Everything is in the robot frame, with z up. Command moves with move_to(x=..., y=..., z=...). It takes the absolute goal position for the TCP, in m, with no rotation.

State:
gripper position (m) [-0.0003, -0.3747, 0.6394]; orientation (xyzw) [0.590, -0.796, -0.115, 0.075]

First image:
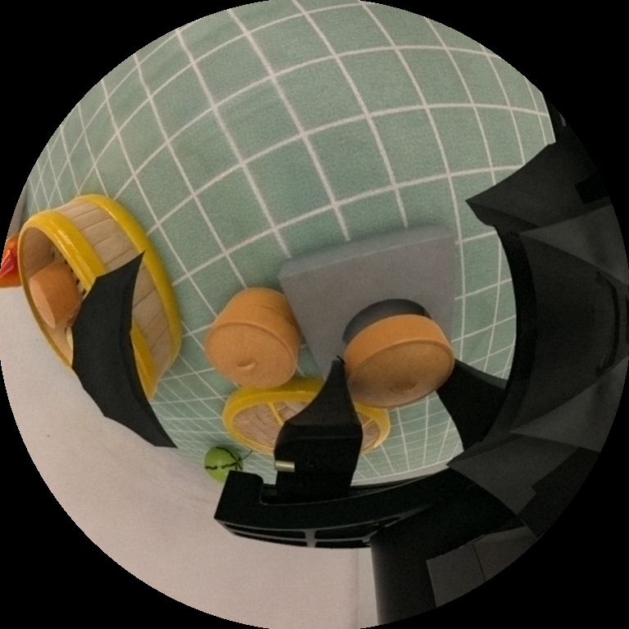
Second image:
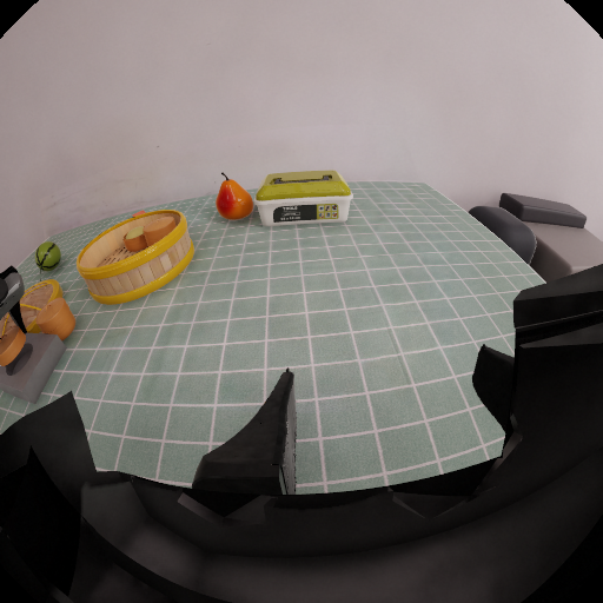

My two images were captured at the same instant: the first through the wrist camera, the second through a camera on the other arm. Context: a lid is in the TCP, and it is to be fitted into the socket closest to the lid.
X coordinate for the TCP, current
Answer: -0.0003 m
